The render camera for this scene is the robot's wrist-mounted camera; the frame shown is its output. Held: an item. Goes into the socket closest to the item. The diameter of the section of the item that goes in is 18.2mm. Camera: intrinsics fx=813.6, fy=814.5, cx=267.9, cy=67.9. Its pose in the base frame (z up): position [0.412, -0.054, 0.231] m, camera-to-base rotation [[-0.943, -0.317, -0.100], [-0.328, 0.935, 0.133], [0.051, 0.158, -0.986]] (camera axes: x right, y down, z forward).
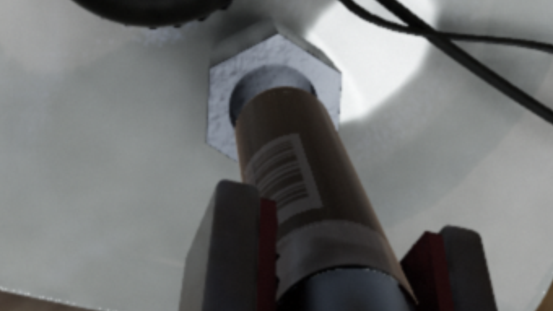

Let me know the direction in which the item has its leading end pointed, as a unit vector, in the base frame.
[0.11, -0.15, -0.98]
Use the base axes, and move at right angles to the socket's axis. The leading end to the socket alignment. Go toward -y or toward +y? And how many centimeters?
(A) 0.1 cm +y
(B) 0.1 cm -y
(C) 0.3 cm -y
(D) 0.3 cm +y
D
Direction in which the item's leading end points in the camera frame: [-0.10, -0.33, 0.94]
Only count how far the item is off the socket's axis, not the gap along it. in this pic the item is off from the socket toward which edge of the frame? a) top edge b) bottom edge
a
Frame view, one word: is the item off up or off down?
up
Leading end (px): (282, 129)
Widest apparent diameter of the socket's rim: 91 px
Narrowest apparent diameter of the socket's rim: 88 px
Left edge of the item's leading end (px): (234, 131)
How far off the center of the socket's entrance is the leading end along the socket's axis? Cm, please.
Unclear when looking along the axis: probably 2.6 to 4.6 cm. A look from the side would settle it.
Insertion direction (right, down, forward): [-0.05, -0.16, 0.99]
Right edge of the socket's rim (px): (319, 108)
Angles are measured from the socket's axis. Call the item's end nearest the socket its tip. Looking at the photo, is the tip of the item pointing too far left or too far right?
It's pointing too far left.
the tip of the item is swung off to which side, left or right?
left
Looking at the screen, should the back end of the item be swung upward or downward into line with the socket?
upward
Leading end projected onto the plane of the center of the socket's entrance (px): (271, 92)
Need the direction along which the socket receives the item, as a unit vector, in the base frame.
[0.00, 0.00, -1.00]
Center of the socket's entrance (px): (274, 108)
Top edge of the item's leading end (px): (283, 83)
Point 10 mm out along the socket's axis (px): (276, 118)
